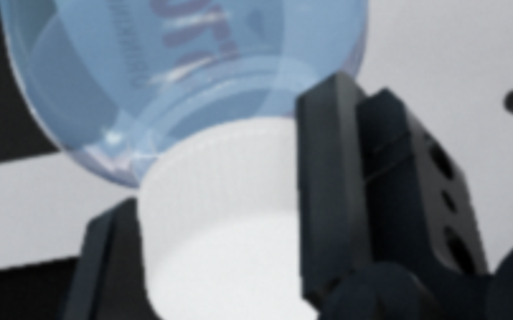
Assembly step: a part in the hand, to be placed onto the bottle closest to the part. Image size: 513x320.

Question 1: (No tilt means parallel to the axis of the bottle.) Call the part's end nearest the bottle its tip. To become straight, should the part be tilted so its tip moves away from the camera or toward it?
It should be tilted so its tip moves toward the camera.

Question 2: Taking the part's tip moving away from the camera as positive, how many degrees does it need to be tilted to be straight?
-10°

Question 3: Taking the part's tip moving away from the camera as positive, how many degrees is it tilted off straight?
10°

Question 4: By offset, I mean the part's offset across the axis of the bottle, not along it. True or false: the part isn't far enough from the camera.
True

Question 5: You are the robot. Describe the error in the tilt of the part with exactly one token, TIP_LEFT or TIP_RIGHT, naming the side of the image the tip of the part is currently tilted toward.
TIP_RIGHT

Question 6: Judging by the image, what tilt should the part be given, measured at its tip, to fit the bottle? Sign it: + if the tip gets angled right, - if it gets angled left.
-8°

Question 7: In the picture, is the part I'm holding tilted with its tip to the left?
No
